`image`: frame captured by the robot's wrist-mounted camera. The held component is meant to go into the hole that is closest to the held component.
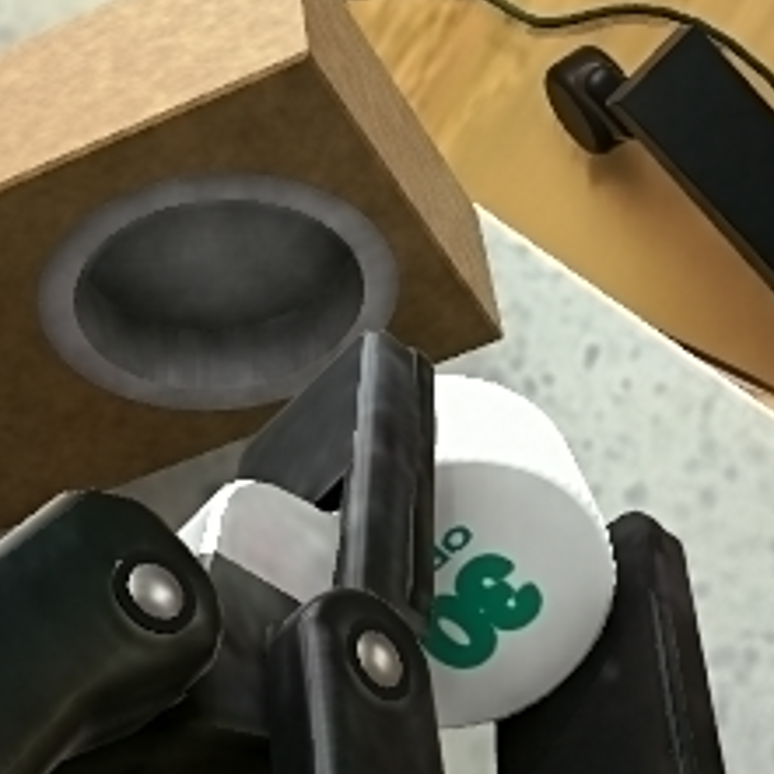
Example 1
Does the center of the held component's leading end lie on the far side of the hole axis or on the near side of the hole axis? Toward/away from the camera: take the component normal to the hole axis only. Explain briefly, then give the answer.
Leading end at (431, 511), hole at (220, 300)
Gap along the axis ≈ 32.9 mm
Pushed straight in, it lands at (392, 267)
Its miss has a component of 13.2 px to the near side
Scale that way ≈ 5.88 px/mm
Offset = 13.2 / 5.88 = 2.2 mm
So: near side
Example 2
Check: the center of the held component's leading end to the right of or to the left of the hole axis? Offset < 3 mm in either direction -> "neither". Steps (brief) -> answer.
Leading end at (431, 511), hole at (220, 300)
Gap along the axis ≈ 32.9 mm
Pushed straight in, it lands at (392, 267)
Its miss has a component of 173.8 px right
Scale that way ≈ 8.92 px/mm
Offset = 173.8 / 8.92 = 19.5 mm
So: right
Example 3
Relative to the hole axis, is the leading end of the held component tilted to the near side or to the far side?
far side
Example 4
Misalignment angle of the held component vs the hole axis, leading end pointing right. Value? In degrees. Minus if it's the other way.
-3
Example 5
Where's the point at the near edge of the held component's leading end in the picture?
(415, 377)
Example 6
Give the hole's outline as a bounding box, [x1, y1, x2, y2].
[74, 199, 364, 389]
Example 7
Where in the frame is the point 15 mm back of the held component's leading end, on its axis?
(458, 593)
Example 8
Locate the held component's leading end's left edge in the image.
(281, 534)
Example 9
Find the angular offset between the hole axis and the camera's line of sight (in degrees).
49°
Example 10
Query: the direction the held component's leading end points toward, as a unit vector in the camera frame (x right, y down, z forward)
[-0.17, -0.36, 0.92]
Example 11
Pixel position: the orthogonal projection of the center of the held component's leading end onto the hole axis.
(238, 548)
